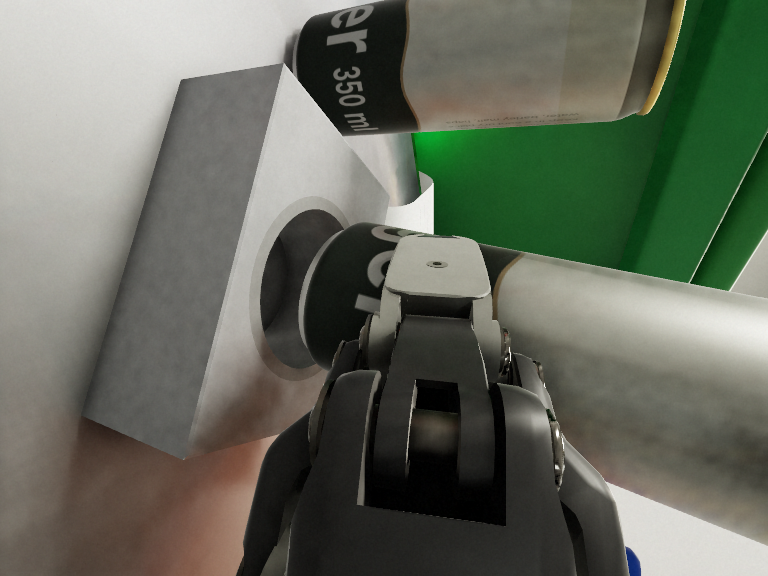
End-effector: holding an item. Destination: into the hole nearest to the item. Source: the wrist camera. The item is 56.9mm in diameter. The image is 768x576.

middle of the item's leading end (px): (337, 292)
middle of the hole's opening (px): (316, 289)
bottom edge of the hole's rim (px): (305, 368)
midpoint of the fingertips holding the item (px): (434, 313)
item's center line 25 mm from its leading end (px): (395, 309)
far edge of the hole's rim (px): (353, 294)
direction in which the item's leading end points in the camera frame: [-0.89, -0.24, 0.39]
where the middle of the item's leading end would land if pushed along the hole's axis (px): (320, 290)
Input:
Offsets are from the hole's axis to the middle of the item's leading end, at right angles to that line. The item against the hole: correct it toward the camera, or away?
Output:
toward the camera
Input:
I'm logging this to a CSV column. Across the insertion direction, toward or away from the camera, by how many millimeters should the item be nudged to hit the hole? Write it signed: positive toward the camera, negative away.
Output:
3.0
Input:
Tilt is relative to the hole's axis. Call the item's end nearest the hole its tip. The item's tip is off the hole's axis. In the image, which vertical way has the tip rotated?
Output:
Up
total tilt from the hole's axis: 7°
